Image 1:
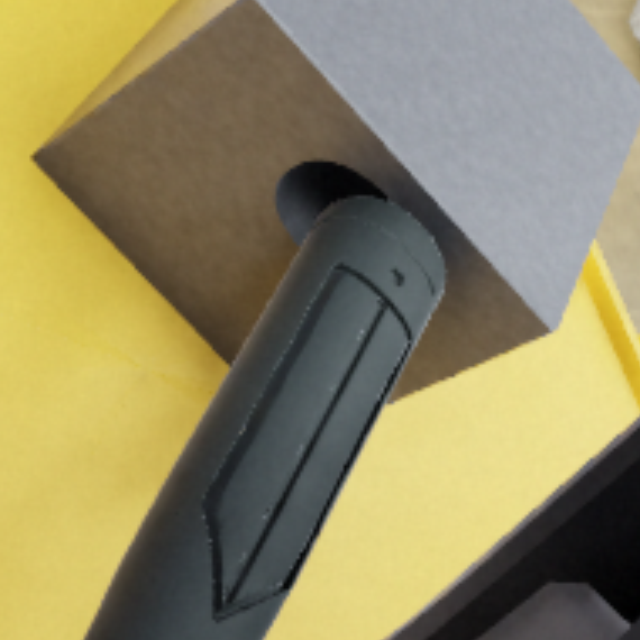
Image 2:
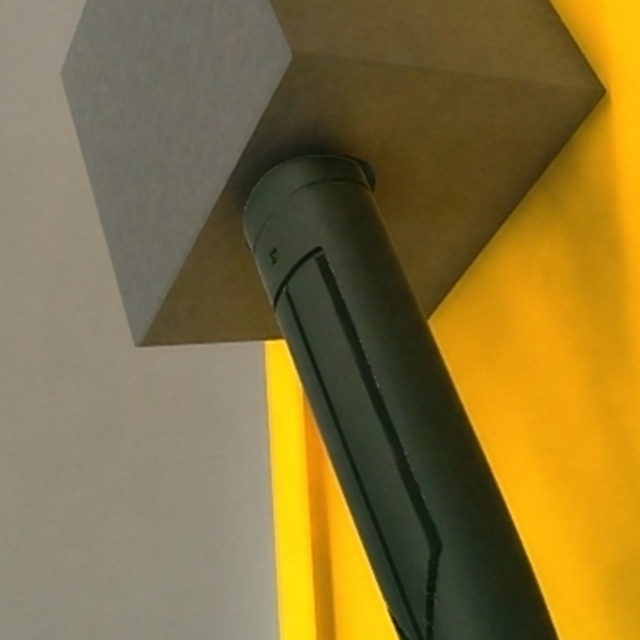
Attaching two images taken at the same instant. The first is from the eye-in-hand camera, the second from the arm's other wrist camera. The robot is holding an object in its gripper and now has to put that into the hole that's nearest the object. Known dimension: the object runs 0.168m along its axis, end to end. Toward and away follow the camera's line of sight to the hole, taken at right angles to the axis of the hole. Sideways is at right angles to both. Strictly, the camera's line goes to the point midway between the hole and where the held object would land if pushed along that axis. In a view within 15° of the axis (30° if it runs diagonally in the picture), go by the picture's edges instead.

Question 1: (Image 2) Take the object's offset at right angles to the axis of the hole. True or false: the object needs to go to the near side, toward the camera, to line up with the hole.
False
